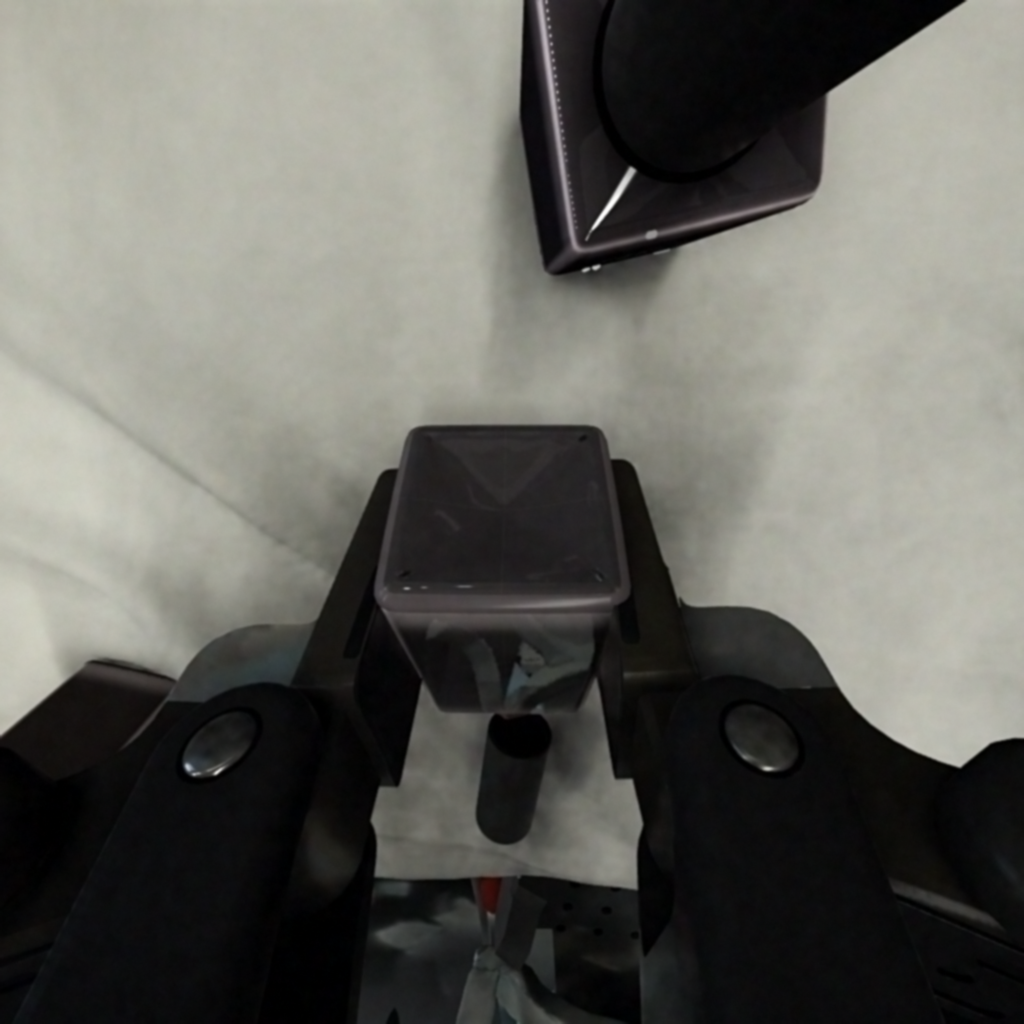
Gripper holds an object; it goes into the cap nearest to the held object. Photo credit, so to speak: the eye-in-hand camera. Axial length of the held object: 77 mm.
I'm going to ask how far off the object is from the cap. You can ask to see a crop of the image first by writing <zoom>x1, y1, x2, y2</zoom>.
<zoom>310, 510, 650, 850</zoom>
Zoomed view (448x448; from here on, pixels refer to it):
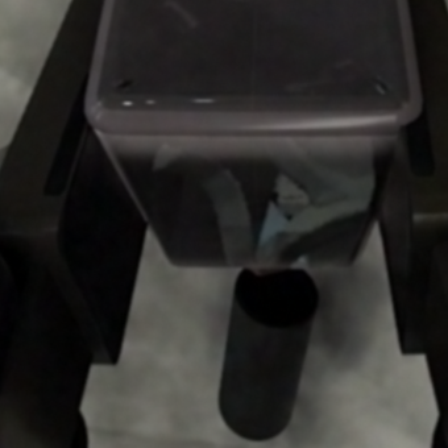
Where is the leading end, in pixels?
(265, 240)
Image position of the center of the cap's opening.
(276, 290)
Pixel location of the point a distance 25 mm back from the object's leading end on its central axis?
(263, 193)
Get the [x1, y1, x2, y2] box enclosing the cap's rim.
[241, 261, 311, 322]
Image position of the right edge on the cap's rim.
(312, 298)
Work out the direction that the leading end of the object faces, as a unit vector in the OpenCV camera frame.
[0.01, 0.60, 0.80]
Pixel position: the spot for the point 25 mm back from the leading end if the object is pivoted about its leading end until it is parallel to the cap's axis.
(284, 132)
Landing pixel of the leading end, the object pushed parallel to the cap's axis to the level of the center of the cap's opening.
(256, 289)
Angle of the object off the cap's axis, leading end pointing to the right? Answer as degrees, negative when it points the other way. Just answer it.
3
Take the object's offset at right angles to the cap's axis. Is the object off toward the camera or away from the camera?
toward the camera
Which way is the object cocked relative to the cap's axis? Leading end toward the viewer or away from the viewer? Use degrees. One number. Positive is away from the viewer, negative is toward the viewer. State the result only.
29
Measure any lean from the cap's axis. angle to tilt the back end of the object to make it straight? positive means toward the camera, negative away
-29°
